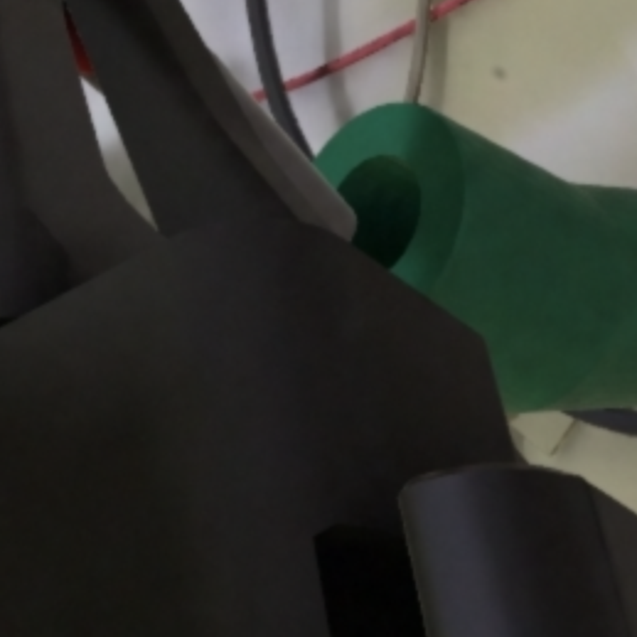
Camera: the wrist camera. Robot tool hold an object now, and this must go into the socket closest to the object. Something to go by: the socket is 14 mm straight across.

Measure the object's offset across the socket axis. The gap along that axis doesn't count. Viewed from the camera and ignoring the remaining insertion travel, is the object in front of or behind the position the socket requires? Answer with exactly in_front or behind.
in_front
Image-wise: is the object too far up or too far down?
Too far down
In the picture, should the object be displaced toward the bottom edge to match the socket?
No
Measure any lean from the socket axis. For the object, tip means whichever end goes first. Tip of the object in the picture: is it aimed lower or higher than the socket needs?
lower
